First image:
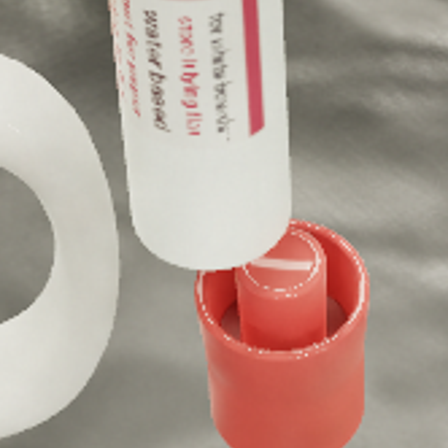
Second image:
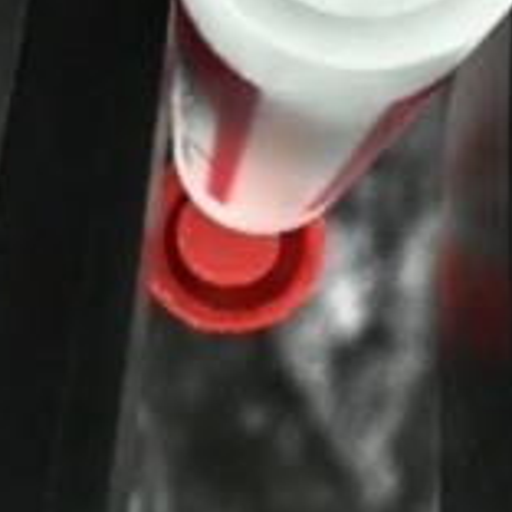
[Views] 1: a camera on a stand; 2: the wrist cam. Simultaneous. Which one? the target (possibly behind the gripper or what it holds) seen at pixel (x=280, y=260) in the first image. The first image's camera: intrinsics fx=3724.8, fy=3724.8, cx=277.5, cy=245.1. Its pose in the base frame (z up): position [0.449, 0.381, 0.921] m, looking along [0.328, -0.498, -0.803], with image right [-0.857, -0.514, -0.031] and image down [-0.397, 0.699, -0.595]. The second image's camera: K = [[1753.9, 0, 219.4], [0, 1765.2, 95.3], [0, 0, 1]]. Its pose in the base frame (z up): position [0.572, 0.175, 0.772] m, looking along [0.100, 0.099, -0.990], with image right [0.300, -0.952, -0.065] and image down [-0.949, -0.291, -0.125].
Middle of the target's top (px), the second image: [226, 233]
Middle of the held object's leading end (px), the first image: [211, 214]
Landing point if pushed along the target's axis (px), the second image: [263, 146]
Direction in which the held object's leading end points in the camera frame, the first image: [0.04, 0.67, 0.74]

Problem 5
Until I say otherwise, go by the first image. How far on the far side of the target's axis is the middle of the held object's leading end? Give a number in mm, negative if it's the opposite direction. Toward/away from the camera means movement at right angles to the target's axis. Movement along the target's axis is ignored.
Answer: 5.7

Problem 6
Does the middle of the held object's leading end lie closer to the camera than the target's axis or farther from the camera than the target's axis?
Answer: Farther

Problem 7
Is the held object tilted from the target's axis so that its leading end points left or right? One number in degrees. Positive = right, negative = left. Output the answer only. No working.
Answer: 0
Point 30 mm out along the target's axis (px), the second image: [203, 215]
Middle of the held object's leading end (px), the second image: [262, 145]

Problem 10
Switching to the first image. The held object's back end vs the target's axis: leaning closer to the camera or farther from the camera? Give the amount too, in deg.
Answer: Farther, 5°

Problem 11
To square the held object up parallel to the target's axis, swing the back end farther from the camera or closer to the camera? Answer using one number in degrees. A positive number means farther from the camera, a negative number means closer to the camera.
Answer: -5
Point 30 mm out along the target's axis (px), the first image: [271, 81]

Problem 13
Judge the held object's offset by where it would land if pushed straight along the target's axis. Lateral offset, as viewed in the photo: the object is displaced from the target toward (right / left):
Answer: Left

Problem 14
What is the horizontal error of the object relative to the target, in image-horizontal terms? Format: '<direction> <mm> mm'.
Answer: left 6.9 mm
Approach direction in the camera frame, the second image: [0.06, 0.12, 0.99]
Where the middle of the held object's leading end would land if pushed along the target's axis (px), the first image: [212, 221]
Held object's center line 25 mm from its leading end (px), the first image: [199, 47]
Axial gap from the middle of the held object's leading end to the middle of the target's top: 1.3 mm
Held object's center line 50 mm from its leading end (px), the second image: [298, 51]

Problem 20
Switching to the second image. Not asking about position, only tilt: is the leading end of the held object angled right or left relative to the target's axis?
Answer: Left

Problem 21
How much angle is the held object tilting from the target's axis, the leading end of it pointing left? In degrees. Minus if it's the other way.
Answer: 5
